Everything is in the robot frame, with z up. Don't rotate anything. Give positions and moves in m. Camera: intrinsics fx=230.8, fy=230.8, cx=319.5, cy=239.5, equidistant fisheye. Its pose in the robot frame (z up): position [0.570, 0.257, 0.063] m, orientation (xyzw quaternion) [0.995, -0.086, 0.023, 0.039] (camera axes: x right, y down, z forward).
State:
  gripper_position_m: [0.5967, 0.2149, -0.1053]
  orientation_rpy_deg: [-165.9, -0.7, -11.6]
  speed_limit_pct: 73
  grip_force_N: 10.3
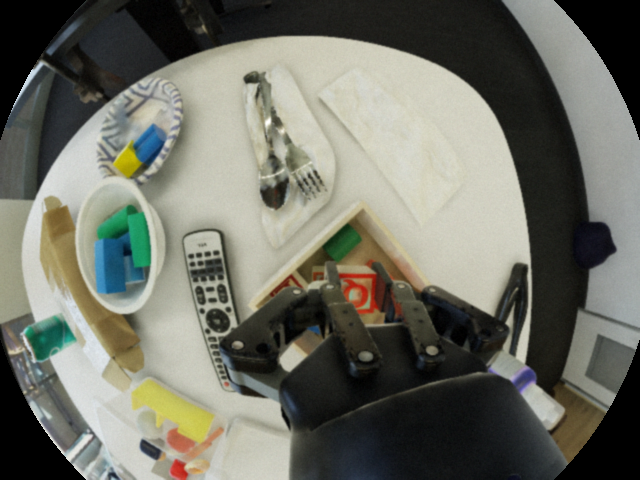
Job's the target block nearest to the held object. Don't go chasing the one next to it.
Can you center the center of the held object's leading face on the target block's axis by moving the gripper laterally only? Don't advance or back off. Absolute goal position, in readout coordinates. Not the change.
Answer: [0.5812, 0.2051, -0.1053]
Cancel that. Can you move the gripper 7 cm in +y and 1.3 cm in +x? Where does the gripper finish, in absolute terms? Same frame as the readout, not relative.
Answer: [0.6097, 0.2849, -0.1053]
